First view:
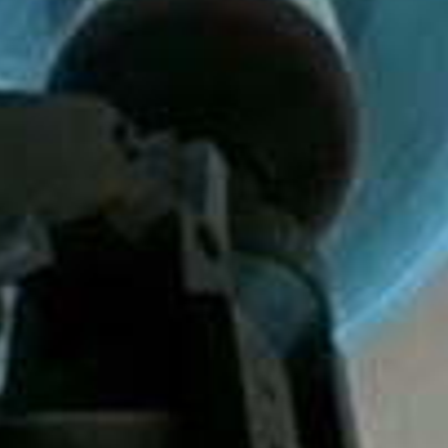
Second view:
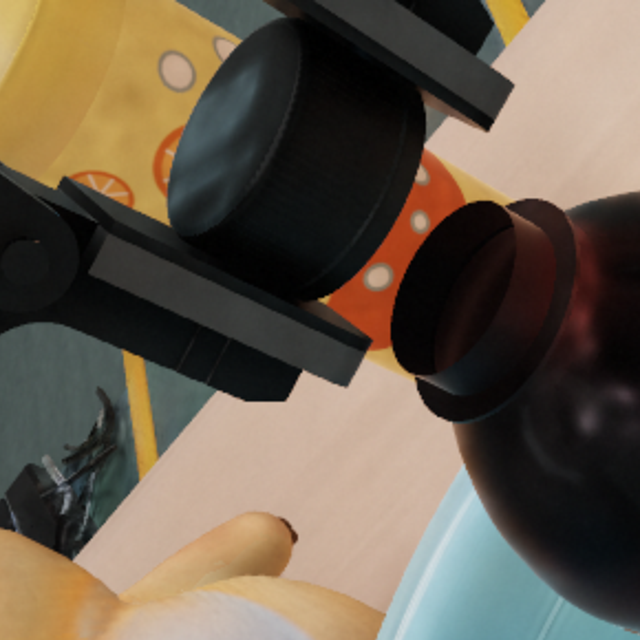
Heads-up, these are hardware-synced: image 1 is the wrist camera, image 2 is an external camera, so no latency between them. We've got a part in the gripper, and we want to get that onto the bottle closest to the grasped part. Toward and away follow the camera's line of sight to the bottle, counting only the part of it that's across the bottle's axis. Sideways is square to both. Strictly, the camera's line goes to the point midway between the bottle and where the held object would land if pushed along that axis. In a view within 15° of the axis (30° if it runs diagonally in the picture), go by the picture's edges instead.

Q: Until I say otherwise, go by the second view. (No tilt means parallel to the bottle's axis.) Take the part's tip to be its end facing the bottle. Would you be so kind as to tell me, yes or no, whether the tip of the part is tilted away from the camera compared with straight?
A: No
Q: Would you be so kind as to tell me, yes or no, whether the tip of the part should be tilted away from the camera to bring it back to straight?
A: Yes
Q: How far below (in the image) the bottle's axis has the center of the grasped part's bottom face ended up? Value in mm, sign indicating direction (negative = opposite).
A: -4.9
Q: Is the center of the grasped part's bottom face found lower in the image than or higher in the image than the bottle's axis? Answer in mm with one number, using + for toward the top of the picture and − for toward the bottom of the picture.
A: 4.9
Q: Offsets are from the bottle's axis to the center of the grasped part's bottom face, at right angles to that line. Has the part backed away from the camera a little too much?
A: Yes
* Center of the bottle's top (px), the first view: (193, 216)
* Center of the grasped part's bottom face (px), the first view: (228, 290)
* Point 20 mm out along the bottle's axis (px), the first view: (188, 268)
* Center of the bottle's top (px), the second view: (490, 308)
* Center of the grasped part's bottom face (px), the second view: (349, 190)
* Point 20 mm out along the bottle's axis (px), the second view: (370, 245)
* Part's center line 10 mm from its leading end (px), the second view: (283, 153)
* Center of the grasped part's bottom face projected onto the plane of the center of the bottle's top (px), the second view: (491, 266)
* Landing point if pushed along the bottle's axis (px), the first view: (230, 226)
